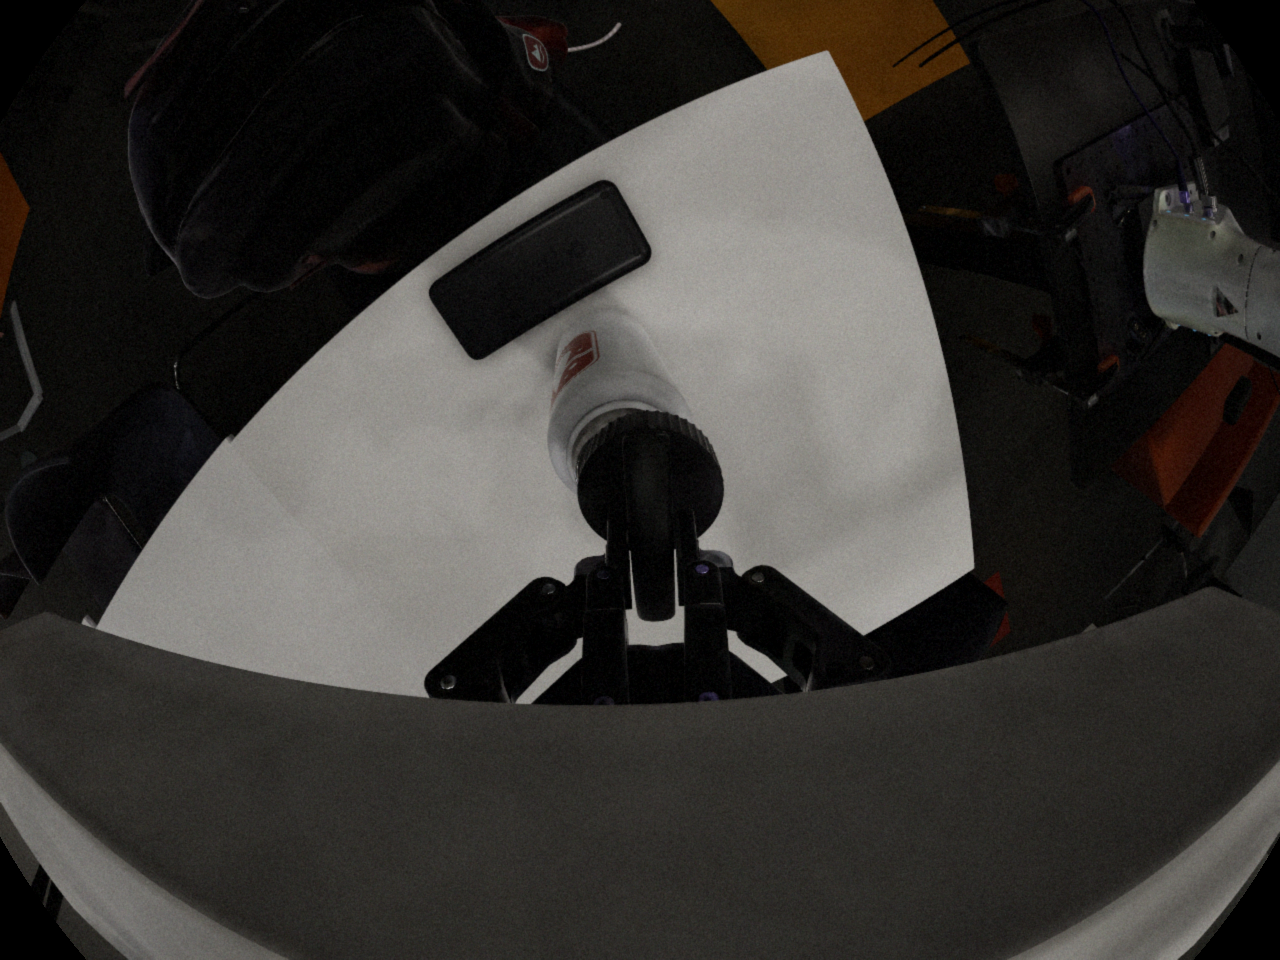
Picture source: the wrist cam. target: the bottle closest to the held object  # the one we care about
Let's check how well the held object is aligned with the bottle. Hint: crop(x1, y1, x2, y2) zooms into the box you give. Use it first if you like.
crop(570, 330, 840, 600)
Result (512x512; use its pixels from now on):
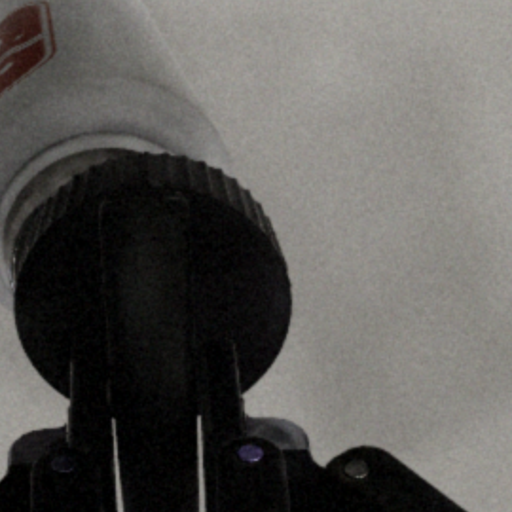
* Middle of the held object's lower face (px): (151, 269)
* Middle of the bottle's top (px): (110, 267)
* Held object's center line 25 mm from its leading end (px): (153, 321)
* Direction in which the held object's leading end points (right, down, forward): [0.00, -0.51, 0.86]
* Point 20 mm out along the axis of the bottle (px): (117, 303)
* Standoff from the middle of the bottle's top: 17.8 mm
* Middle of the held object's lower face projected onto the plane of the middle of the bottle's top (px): (143, 239)
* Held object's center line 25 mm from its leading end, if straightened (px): (165, 319)
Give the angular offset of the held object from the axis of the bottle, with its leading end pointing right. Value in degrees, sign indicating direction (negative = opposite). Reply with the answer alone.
6.9
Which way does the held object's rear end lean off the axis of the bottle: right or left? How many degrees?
6.9° left
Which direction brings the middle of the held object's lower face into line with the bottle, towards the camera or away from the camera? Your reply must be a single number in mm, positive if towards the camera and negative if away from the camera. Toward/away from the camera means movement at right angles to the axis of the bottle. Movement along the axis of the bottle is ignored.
-6.5
